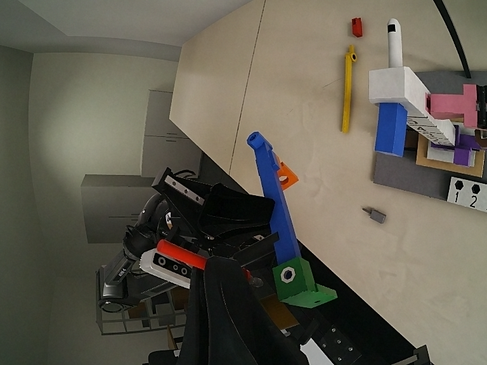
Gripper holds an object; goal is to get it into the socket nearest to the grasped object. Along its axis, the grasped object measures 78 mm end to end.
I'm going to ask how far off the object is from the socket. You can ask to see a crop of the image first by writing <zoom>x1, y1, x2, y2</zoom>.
<zoom>230, 230, 330, 330</zoom>
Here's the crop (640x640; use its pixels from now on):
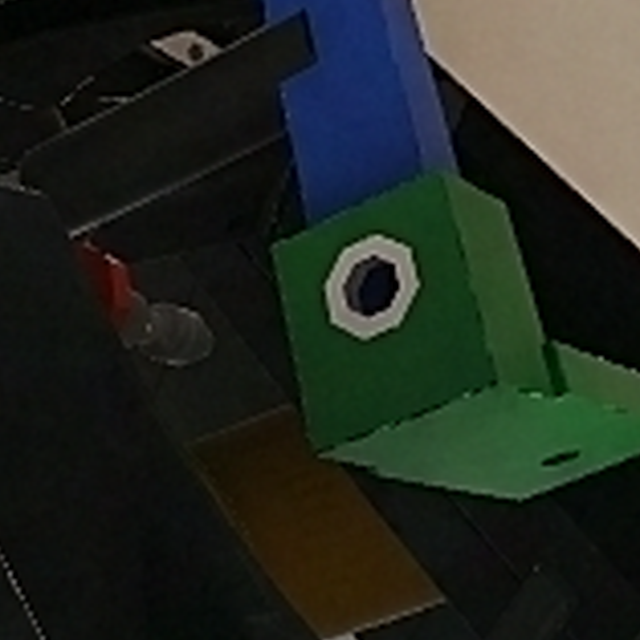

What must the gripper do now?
Shift the object 12 mm toward the top of the picture and 10 mm nearer to the camera. Then push it straight in.

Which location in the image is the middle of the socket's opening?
[371, 286]

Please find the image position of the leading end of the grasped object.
[202, 344]

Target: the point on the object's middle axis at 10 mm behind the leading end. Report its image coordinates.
[142, 325]

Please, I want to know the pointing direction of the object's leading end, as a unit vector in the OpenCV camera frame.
[0.65, 0.50, 0.57]

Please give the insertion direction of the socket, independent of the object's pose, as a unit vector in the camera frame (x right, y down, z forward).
[0.65, 0.50, 0.58]

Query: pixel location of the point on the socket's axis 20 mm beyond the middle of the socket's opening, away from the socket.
[267, 244]

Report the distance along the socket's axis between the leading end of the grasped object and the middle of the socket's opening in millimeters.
11 mm

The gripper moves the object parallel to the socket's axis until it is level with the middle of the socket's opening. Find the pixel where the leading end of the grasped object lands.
[262, 362]

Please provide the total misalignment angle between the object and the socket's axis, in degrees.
1
